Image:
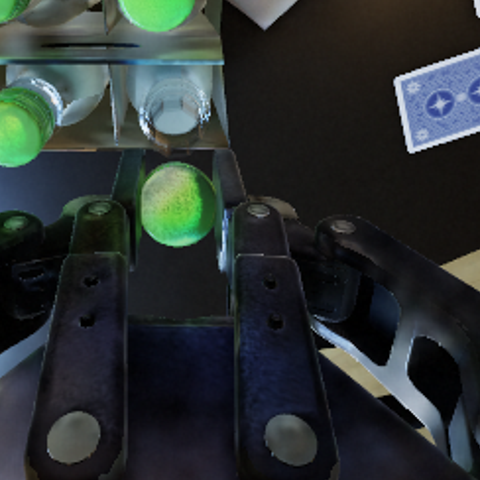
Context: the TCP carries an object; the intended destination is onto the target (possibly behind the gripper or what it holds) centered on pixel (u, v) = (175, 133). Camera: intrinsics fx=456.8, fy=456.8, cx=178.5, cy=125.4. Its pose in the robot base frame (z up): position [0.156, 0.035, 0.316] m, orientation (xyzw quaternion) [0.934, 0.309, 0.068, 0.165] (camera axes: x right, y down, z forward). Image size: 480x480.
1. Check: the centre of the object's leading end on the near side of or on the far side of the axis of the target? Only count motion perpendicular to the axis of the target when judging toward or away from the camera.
Far side
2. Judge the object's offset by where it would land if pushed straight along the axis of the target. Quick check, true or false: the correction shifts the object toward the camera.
True
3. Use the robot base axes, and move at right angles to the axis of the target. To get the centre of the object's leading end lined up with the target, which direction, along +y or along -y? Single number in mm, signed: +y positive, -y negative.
15.0
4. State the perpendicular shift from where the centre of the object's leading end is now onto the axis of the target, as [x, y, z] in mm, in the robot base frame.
[-11.1, 15.0, 0.0]
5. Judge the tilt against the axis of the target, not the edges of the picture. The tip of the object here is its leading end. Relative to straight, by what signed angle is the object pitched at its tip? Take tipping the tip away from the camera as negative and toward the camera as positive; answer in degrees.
-23°
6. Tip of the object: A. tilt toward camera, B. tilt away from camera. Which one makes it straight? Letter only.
A
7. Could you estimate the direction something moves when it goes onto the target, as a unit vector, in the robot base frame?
[0.00, 0.00, -1.00]
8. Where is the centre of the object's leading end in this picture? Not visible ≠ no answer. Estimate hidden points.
[176, 199]
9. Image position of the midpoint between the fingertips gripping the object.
[178, 175]
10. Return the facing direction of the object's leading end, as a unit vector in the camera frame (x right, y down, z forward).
[-0.05, 0.05, 1.00]
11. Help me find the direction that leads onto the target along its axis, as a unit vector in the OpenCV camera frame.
[-0.02, -0.35, 0.94]
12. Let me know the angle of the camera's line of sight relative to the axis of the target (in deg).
21 degrees
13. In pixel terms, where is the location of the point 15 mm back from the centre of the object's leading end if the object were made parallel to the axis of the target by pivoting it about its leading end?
[177, 223]
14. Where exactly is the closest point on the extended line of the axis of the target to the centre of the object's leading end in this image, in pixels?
[176, 149]
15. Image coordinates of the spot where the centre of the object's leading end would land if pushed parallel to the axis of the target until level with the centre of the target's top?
[175, 179]
